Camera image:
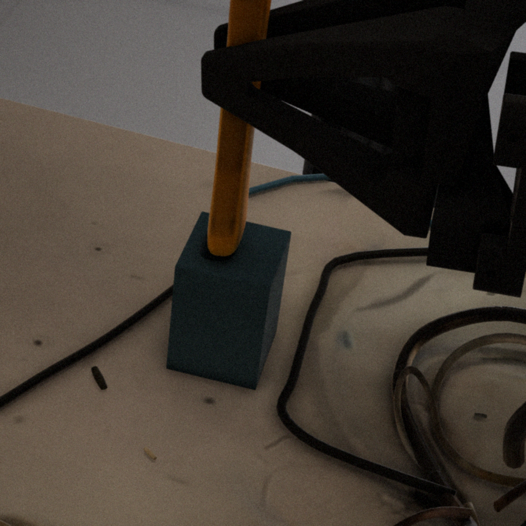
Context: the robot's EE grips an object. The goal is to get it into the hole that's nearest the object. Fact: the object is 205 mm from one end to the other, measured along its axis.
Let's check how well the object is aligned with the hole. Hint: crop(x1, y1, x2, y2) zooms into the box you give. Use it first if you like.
crop(110, 70, 350, 310)
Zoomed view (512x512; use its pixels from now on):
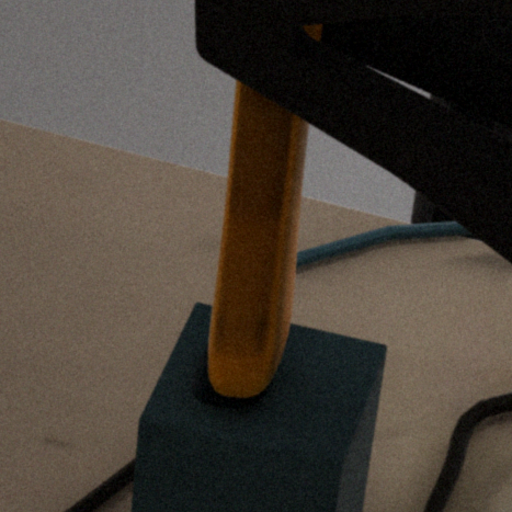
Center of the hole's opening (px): x=235, y=371
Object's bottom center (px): x=243, y=376
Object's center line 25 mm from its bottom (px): x=257, y=255
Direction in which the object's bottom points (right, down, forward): [-0.10, 0.73, 0.67]
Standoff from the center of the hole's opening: 1 mm
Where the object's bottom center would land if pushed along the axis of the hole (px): x=242, y=383

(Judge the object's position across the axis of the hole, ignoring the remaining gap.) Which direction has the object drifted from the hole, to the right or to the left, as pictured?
It has drifted to the right.

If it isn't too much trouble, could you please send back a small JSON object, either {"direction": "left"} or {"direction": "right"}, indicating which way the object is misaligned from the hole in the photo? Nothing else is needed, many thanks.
{"direction": "right"}

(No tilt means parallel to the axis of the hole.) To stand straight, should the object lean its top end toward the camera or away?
away

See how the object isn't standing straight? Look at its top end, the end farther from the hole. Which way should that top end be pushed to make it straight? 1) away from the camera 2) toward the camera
1

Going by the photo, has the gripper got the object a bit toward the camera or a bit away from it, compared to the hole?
A bit toward the camera, 3 mm.
